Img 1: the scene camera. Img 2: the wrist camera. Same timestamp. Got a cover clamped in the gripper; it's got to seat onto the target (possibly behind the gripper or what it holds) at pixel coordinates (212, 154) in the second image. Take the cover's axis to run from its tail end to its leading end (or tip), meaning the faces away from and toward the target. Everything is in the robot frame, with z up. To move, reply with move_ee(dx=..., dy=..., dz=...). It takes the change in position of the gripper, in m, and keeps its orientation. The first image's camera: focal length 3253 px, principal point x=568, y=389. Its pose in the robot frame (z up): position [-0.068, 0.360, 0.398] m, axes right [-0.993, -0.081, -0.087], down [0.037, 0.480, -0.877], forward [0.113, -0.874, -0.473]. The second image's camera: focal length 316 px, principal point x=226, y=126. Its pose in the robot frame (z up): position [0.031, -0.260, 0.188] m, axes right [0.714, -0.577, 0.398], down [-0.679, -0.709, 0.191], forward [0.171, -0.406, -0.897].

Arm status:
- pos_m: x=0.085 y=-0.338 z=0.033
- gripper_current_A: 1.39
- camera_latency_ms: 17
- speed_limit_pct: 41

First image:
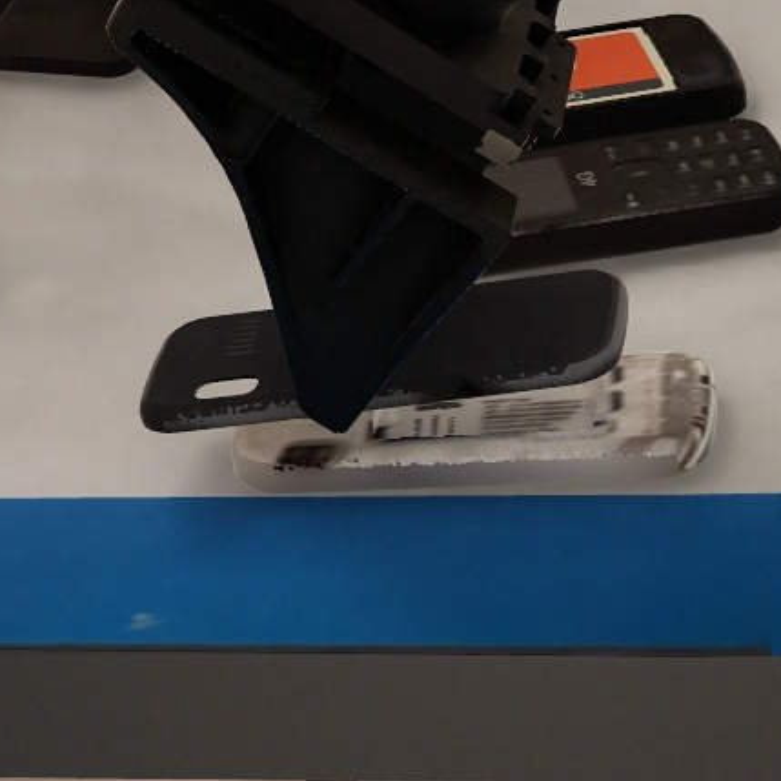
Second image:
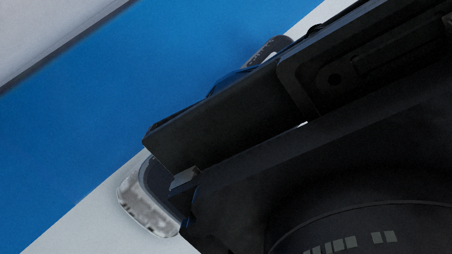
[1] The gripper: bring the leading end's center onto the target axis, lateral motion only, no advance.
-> move_ee(dx=-0.019, dy=-0.008, dz=0.000)
